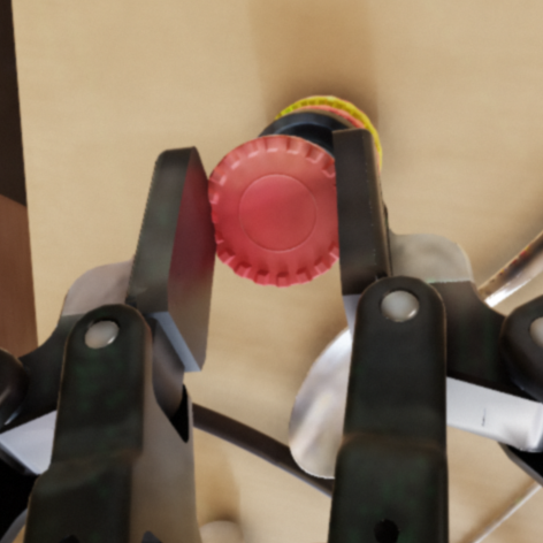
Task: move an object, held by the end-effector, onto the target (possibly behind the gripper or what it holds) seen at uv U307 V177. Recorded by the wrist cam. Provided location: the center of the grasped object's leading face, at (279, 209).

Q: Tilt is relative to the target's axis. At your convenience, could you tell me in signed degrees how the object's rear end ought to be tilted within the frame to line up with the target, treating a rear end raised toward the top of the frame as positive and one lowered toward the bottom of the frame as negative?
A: -7°
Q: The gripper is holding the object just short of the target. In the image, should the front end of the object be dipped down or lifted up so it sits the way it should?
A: up
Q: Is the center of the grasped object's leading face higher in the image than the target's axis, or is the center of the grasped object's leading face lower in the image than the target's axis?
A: Lower
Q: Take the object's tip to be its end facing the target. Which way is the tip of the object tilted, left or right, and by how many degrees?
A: Left, 8 degrees
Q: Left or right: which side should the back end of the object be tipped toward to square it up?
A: Left
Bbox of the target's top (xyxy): [245, 111, 372, 238]
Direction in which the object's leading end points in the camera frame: [0.10, -0.22, 0.97]
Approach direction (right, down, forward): [0.24, -0.32, 0.91]
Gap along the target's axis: 21.7 mm
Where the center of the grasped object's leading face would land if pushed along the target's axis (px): (302, 183)
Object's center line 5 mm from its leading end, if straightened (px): (273, 216)
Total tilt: 11°
